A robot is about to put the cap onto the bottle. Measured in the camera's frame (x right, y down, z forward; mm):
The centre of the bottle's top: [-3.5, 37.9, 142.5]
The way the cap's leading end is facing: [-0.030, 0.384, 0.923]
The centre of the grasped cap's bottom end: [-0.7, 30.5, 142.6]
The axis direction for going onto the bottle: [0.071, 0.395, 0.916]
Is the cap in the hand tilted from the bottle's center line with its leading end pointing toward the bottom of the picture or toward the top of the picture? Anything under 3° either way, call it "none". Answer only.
none
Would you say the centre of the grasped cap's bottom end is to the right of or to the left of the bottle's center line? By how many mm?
right, 3.0 mm
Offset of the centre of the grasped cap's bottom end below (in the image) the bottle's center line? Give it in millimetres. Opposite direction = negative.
-6.8
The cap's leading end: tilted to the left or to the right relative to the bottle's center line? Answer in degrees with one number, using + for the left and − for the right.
6
